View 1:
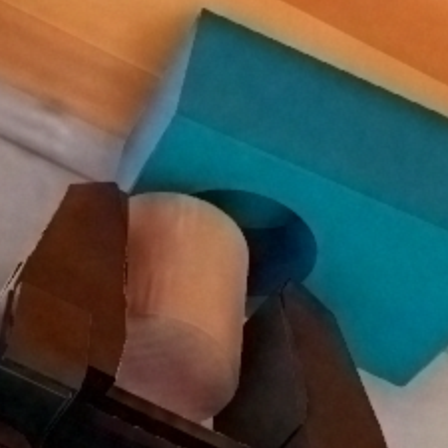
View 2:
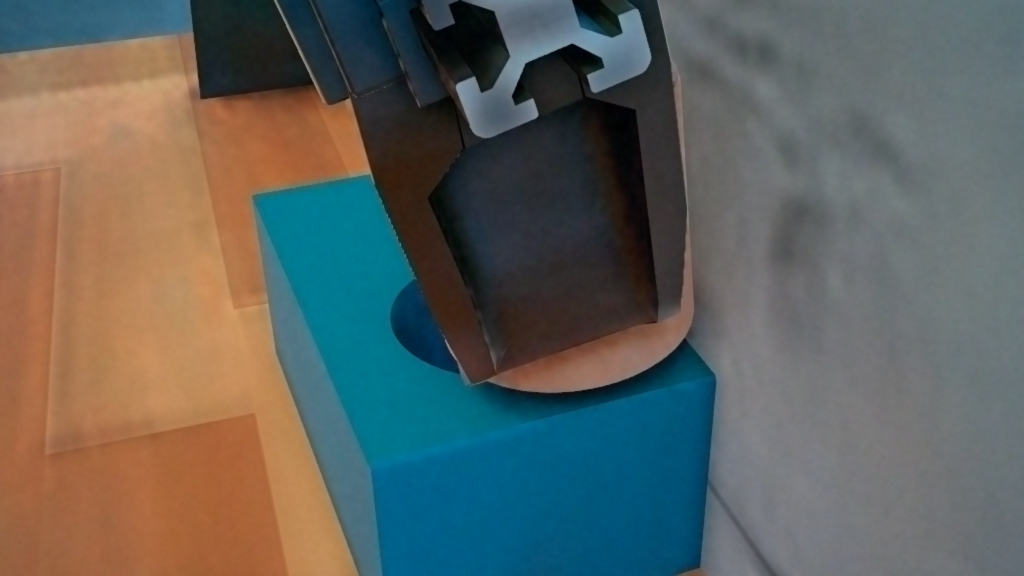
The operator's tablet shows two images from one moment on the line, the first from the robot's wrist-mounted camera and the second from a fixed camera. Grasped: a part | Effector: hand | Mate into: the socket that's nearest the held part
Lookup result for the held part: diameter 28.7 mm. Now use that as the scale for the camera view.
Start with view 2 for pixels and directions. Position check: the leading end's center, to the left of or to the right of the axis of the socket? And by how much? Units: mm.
Right, 7.0 mm

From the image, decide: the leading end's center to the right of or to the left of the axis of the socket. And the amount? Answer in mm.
Right, 7.0 mm

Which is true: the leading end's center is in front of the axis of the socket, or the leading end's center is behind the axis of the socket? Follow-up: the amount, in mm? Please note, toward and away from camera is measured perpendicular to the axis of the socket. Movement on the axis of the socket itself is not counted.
In front, 9.4 mm

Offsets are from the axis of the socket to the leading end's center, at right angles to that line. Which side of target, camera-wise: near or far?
Near.

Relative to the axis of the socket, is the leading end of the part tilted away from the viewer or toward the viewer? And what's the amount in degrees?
Away, 1°

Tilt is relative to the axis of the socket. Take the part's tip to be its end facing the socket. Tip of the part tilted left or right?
Right

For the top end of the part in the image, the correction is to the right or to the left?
right

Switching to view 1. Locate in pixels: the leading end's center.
[169, 249]

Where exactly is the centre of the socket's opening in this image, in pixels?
[236, 245]

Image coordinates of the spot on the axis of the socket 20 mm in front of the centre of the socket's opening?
[220, 333]

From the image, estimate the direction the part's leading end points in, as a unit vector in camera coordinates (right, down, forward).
[0.14, -0.62, 0.77]

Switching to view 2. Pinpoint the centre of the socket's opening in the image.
[509, 309]

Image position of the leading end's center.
[568, 318]

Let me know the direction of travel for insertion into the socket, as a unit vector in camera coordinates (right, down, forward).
[0.02, 0.86, 0.51]

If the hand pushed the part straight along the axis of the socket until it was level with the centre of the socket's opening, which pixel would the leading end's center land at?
[568, 351]

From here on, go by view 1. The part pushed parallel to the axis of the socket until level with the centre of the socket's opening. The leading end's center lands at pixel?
[174, 230]

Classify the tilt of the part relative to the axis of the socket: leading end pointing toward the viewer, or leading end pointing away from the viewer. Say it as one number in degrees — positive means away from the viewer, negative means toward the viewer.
6

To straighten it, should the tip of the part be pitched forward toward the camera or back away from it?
The tip should be pitched forward toward the camera.

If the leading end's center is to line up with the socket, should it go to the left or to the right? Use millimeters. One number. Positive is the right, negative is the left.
11.7
